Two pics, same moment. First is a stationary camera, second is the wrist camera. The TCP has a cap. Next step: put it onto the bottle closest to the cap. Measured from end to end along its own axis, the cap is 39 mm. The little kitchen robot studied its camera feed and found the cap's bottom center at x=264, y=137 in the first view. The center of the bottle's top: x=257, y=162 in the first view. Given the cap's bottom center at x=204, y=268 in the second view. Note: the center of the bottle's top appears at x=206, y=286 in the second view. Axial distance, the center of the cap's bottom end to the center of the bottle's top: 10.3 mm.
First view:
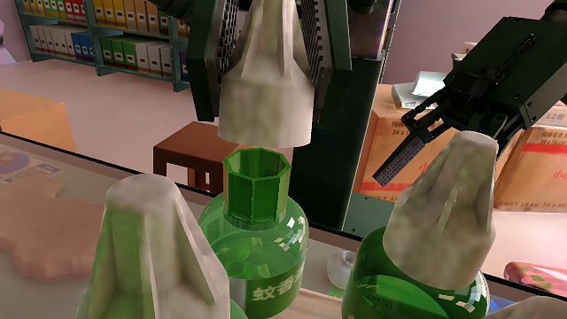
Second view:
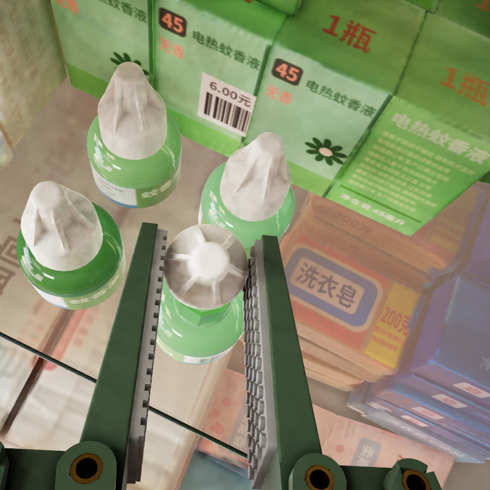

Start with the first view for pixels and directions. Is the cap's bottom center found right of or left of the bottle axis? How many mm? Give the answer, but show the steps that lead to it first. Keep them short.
Bottom at x=264, y=137, bottle at x=257, y=162
Gap along the axis ≈ 10.3 mm
Pushed straight on, it lands at x=262, y=167
Its miss has a component of 5.5 px right
Scale that way ≈ 3.18 px/mm
Offset = 5.5 / 3.18 = 1.7 mm
=> 1.7 mm right

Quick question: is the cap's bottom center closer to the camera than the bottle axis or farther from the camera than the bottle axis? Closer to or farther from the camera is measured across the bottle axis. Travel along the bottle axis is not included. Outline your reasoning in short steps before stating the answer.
The first view: bottom at x=264, y=137, bottle at x=257, y=162
The second view: bottom at x=204, y=268, bottle at x=206, y=286
Let g be the gap along the axis, d the offset away from the first view's camera, and s the offset to the right in the first view
s ≈ 1.7 mm
In the first view it looks 7.4 mm out along the axis: 0.87 g + 0.5 d - 0.01 s = 7.4
In the second view it looks 5.4 mm out along the axis: 0.28 g - 0.94 d - 0.18 s = 5.4
Solving: g = 10.3 mm, d = -3.0 mm
=> Closer

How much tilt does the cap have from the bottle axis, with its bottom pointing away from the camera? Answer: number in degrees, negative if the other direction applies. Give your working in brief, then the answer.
If it were straight, the cap would be seen about 65° from end-on
It's seen about 79° from end-on
Its upper end leans 79 - 65 = 14° farther from the camera, so its bottom points closer to the camera
=> -14
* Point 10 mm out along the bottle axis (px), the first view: x=258, y=134
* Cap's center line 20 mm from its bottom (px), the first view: x=269, y=67
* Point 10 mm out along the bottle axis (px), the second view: x=208, y=278
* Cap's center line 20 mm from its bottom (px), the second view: x=207, y=265
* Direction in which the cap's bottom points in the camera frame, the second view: [-0.12, 0.10, 0.99]
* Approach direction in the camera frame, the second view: [-0.14, 0.34, 0.93]
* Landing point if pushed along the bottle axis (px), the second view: x=202, y=277
